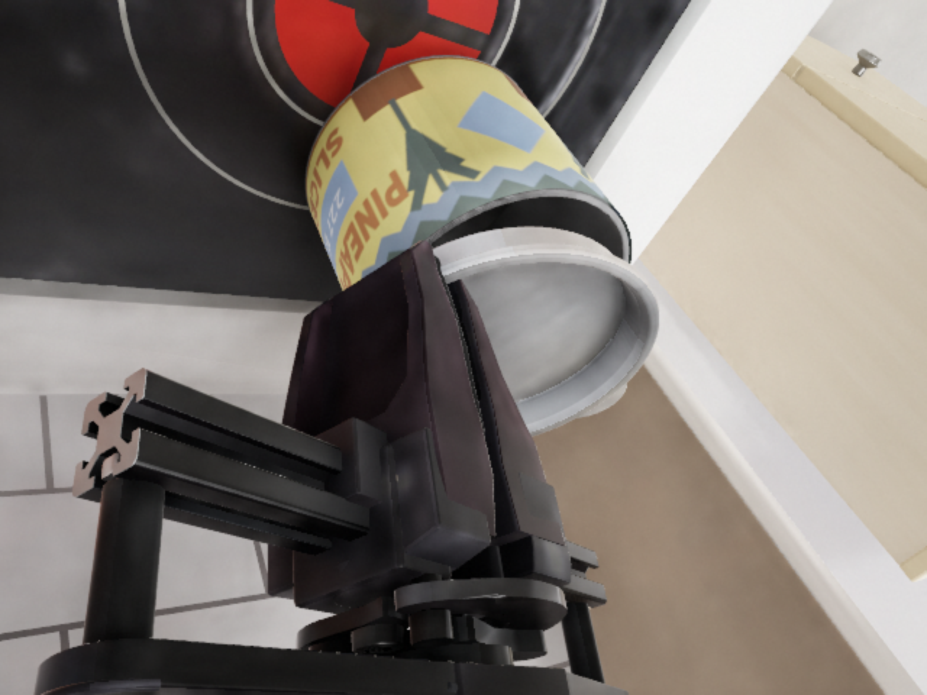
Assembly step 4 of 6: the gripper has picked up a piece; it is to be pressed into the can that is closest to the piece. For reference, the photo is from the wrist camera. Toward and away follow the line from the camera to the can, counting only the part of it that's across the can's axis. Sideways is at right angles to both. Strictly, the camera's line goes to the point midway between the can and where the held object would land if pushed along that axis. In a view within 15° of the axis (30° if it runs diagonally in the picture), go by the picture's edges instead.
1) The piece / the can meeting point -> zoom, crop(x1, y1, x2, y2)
crop(230, 0, 790, 560)
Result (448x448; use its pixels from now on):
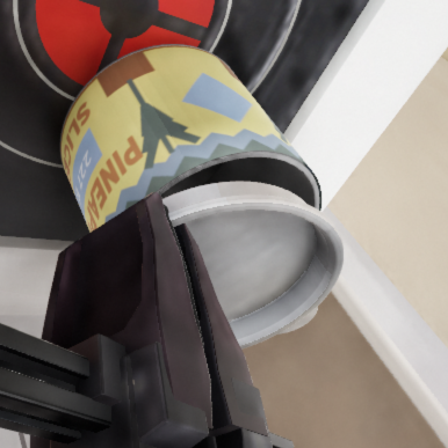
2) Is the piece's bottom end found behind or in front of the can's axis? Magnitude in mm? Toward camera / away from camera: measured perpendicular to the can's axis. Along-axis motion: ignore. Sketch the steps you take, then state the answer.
Leading end at [209, 263], can at [219, 245]
Gap along the axis ≈ 8.8 mm
Pushed straight in, it lands at [196, 239]
Its miss has a component of 16.0 px toward the viewer
Scale that way ≈ 2.24 px/mm
Offset = 16.0 / 2.24 = 7.1 mm
Final answer: in front, 7.1 mm
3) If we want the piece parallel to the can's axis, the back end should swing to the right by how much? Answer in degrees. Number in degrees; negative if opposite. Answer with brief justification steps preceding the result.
Leading end at [209, 263]
10 mm back along its center line: [219, 294]
If it were straight, that would be at [225, 291]
The difference has a component of 7.0 px to the left
At about 4.03 px/mm, that's 7.0 / 4.03 = 1.7 mm
Its back end leans asin(1.7 / 10) = 10° that way, so its leading end points to the right
Final answer: 10
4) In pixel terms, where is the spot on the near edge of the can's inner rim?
[183, 179]
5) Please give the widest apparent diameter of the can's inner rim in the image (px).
215 px
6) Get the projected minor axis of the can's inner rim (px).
129 px
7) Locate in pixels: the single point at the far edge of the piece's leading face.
[239, 313]
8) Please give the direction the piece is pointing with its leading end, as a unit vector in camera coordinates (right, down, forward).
[-0.21, -0.79, 0.58]
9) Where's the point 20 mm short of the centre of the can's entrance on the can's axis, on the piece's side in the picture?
[251, 299]
